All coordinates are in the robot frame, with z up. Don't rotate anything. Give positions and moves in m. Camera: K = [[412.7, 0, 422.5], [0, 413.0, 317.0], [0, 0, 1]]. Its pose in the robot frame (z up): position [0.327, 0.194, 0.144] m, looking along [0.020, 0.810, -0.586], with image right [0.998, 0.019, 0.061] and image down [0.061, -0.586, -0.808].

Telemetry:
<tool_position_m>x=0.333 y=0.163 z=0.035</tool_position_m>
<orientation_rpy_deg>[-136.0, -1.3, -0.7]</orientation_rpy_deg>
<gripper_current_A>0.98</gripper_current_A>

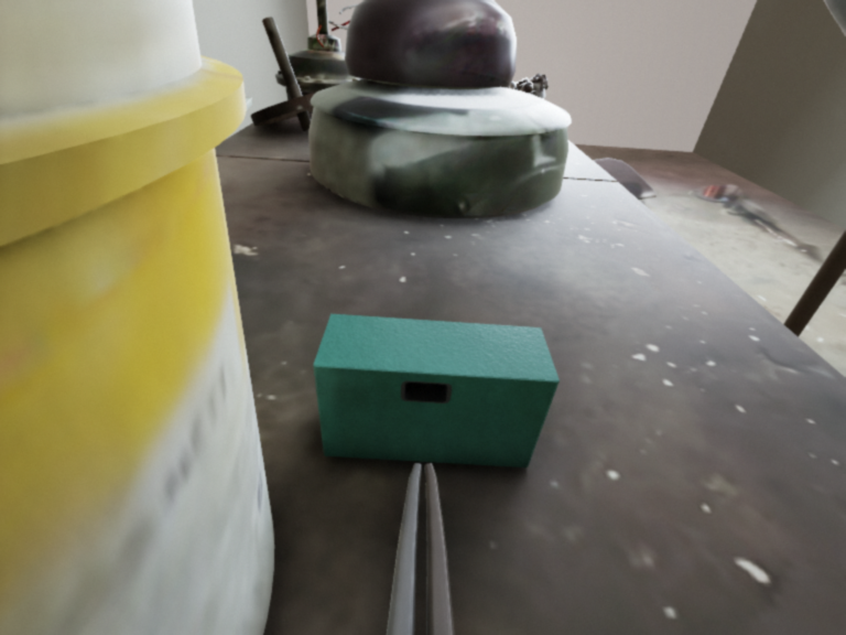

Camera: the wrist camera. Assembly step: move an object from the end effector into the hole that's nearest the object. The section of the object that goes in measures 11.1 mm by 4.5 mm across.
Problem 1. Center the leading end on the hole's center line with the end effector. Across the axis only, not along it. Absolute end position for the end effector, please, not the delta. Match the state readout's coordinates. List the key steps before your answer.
Now at x=0.333 y=0.163 z=0.035
Move by x=0.000 y=0.000 z=0.005
x: 0.333 + 0.000 = 0.333
y: 0.163 + 0.000 = 0.163
z: 0.035 + 0.005 = 0.040
Answer: x=0.333 y=0.163 z=0.040
